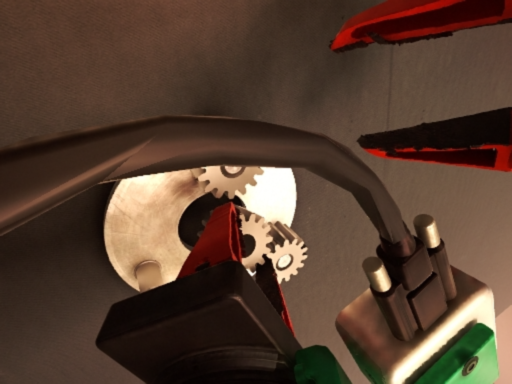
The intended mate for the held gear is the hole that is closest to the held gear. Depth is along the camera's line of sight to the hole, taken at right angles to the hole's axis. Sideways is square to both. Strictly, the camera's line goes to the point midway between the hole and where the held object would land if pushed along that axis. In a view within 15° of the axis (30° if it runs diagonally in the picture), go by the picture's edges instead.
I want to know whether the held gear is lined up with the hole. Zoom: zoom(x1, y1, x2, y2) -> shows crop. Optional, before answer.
zoom(170, 160, 310, 300)
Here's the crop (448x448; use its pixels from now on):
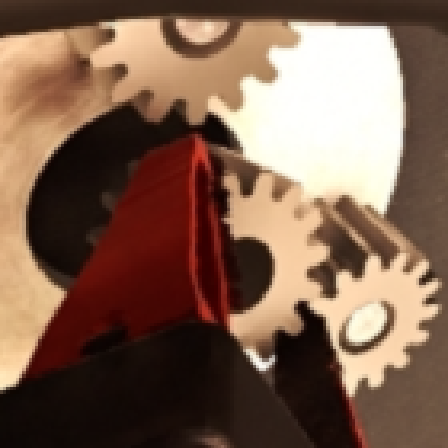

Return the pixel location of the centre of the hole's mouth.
(142, 204)

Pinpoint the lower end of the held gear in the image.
(179, 235)

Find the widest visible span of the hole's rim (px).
235 px

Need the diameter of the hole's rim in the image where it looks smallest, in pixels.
182 px

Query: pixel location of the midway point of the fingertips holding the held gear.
(222, 253)

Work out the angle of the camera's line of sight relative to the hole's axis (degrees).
38°

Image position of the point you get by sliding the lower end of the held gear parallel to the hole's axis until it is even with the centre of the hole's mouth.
(163, 212)

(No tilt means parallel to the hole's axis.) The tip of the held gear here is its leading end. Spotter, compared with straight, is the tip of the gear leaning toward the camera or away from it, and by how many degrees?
Away from the camera, 9°

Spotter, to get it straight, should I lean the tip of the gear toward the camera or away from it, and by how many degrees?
Toward the camera, 9°

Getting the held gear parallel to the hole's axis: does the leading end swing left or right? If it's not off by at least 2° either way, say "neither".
right

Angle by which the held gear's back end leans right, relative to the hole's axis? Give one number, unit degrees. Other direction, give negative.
11

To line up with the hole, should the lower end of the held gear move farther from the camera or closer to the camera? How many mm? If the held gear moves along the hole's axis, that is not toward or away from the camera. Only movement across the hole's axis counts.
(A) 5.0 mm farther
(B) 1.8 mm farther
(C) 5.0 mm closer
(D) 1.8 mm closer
C

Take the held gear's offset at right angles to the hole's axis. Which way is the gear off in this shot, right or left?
It's off to the right.

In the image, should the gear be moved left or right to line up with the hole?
Left
